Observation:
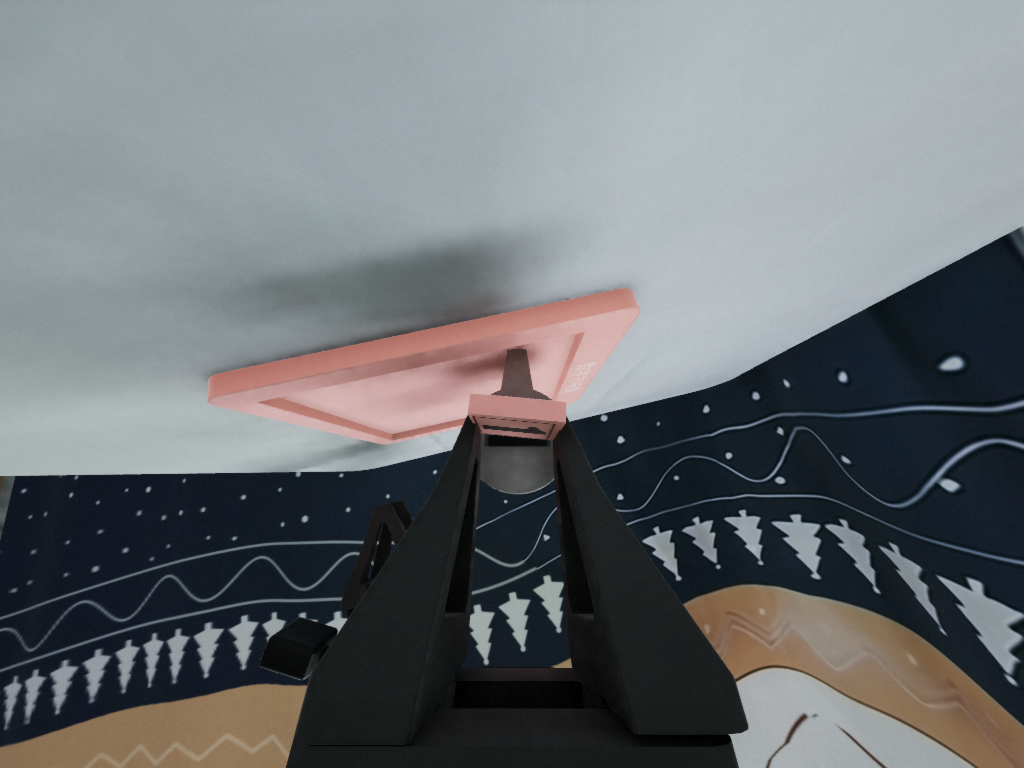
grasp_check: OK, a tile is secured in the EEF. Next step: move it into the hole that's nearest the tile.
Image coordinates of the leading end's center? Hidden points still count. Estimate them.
(516, 428)
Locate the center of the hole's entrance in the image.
(517, 438)
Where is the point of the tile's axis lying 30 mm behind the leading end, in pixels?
(517, 407)
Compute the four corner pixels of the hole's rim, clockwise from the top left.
(484, 429), (549, 429), (550, 446), (484, 446)
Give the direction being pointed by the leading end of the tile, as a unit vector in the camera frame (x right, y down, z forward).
[0.01, 0.35, 0.94]
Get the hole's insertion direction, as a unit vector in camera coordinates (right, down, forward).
[0.03, 0.29, 0.96]
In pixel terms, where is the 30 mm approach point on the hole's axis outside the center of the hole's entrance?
(516, 428)
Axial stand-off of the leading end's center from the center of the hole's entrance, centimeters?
Unclear when looking along the axis: probably 1.60 to 3.20 cm. A look from the side would help.
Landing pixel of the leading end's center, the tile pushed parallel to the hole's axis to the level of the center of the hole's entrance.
(517, 437)
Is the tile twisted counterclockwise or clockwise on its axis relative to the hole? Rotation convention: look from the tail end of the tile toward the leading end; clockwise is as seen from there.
clockwise
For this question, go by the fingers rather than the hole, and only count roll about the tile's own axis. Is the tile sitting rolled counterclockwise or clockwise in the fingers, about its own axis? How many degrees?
clockwise, 6°
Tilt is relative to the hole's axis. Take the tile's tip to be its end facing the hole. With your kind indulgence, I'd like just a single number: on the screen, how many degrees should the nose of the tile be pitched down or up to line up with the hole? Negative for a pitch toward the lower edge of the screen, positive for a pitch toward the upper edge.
+4°
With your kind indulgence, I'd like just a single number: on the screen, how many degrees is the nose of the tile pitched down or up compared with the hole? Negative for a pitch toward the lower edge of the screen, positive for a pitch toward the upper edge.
-4°
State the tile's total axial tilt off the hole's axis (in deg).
4°
